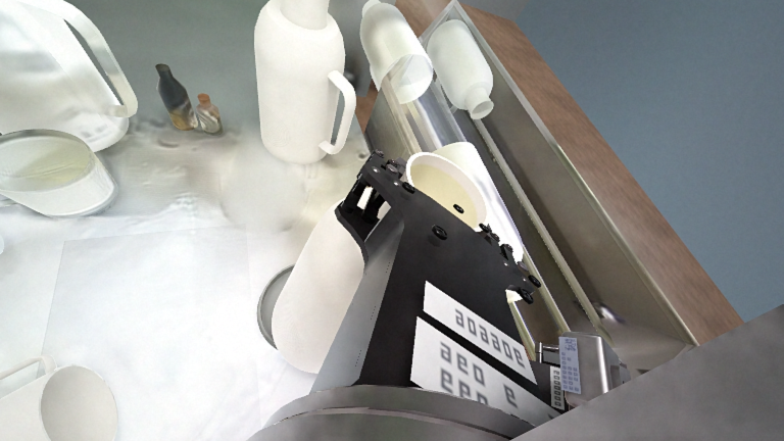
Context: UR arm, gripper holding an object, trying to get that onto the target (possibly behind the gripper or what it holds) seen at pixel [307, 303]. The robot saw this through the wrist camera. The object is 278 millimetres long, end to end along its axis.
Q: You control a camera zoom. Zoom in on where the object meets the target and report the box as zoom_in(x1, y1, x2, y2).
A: zoom_in(180, 90, 510, 420)
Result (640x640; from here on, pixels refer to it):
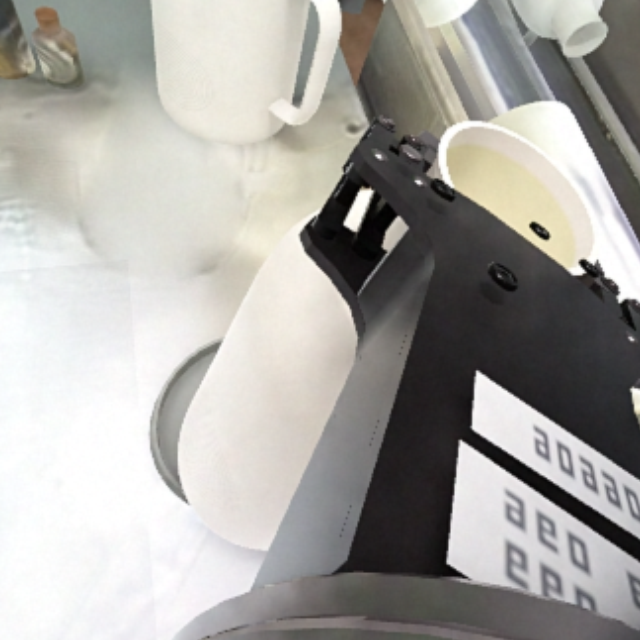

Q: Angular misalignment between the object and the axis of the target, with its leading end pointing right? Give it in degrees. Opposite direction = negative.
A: -7

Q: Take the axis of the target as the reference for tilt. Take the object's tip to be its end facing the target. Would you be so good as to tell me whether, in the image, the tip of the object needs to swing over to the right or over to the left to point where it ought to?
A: It needs to swing 7° over to the right.

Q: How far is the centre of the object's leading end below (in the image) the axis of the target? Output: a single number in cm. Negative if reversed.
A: 2.1

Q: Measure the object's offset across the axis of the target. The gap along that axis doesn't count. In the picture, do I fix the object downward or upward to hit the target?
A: Fix it upward in the picture.

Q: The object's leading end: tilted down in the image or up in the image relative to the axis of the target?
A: down

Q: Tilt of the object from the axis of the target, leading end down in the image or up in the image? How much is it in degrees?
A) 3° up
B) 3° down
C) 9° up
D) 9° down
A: D

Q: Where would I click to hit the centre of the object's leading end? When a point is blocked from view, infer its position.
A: (279, 442)

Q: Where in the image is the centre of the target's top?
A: (247, 414)

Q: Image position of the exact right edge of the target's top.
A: (330, 419)

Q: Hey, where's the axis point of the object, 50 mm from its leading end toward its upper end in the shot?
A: (300, 420)

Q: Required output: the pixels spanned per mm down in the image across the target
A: 1.4

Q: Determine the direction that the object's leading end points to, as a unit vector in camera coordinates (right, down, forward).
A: [-0.46, 0.55, 0.69]

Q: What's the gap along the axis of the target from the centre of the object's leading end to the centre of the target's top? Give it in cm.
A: Can't tell exactly when looking along the axis: probably 0.9 to 5.1 cm. A side view would settle it.

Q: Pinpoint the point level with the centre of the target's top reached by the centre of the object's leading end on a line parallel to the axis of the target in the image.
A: (276, 445)
